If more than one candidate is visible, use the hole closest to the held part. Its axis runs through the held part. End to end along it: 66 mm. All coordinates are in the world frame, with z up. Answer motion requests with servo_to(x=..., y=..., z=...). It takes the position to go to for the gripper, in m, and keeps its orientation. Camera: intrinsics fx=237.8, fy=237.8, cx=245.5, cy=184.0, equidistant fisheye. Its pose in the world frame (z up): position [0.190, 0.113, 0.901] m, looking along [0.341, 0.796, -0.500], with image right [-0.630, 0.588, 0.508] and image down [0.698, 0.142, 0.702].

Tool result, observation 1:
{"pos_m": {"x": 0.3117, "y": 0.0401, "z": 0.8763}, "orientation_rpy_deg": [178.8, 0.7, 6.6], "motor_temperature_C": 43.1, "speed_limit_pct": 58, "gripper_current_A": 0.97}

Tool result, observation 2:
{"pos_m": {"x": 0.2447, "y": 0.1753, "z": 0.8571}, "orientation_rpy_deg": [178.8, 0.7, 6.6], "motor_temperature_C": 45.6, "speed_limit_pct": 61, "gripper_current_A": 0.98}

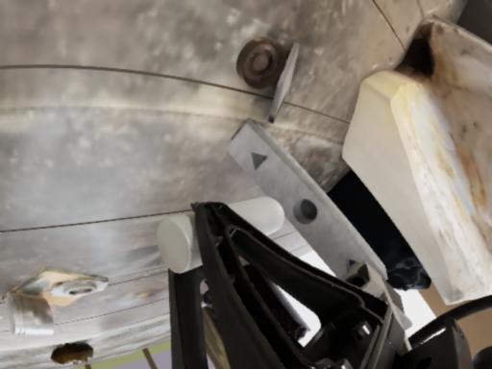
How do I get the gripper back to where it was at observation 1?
servo_to(x=0.3117, y=0.0401, z=0.8763)
